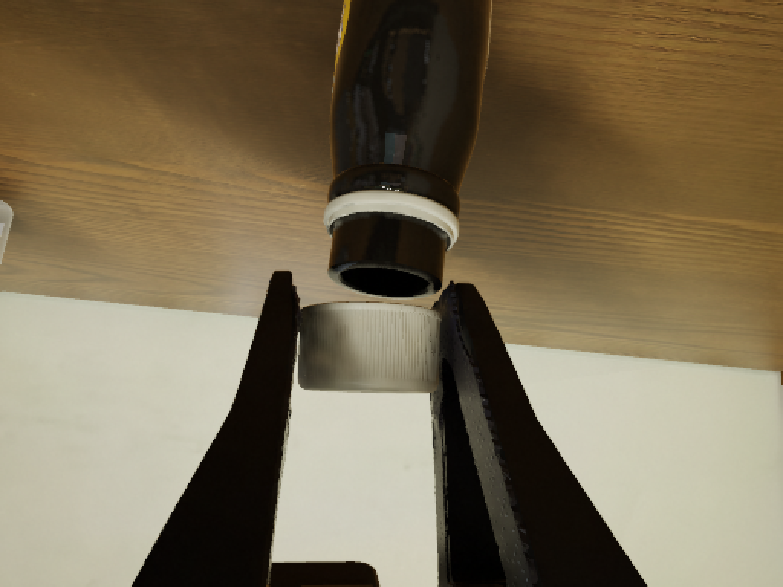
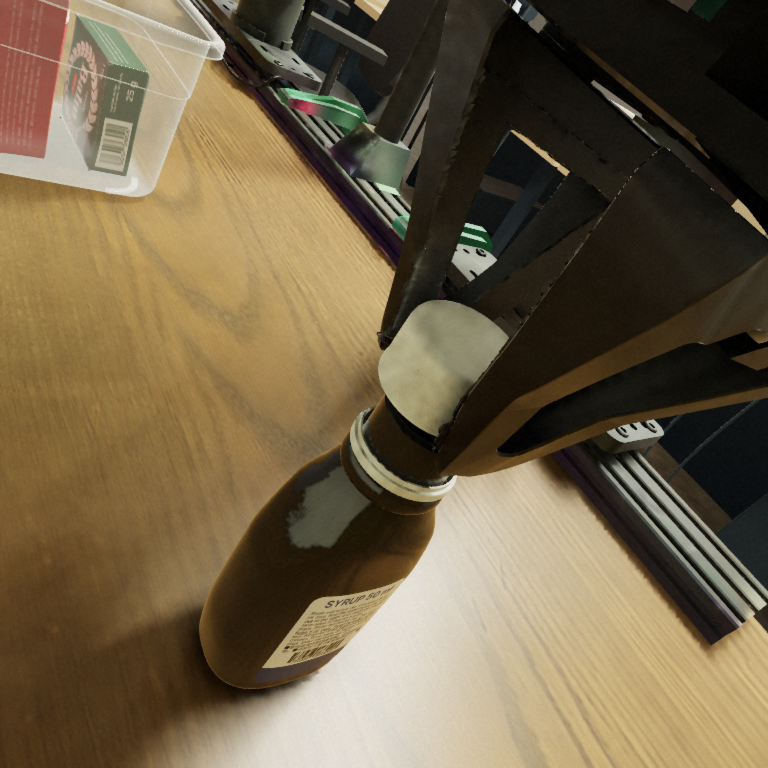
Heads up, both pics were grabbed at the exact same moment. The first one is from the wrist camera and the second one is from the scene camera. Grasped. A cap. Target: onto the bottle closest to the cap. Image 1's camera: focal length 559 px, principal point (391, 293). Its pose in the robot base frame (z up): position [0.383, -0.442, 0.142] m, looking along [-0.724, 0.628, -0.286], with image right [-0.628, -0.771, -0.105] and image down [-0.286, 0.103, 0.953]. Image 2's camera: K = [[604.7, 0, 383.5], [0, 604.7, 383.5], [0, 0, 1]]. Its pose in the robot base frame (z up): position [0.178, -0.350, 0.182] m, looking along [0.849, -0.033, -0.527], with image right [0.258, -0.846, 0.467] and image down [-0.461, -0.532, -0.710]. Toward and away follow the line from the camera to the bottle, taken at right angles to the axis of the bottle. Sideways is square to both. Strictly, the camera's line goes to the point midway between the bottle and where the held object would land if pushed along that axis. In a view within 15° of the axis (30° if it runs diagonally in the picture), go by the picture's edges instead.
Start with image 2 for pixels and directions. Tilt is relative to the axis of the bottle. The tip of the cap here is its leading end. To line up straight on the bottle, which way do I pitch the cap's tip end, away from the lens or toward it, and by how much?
Toward the lens, 7°

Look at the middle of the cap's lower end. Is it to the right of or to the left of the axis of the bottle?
Left
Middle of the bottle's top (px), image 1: (384, 283)
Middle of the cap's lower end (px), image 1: (370, 313)
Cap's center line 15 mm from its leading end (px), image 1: (368, 385)
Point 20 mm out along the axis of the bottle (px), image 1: (373, 378)
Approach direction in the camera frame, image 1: [0.11, -0.95, 0.29]
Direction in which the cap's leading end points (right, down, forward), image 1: [0.02, -0.98, 0.19]
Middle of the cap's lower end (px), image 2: (435, 390)
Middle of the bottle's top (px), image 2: (431, 415)
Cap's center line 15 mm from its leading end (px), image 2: (469, 345)
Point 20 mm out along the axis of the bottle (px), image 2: (477, 353)
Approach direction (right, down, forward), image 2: [-0.47, 0.71, 0.53]
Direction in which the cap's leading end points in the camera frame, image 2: [-0.43, 0.65, 0.63]
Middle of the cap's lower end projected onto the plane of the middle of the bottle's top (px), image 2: (421, 409)
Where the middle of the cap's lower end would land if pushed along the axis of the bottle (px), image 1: (374, 284)

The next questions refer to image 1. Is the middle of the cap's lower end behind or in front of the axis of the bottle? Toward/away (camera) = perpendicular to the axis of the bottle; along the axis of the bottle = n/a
Behind

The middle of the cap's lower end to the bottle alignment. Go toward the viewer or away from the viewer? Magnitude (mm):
Toward, 1.7 mm

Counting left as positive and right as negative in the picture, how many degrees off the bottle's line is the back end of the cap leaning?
-5°
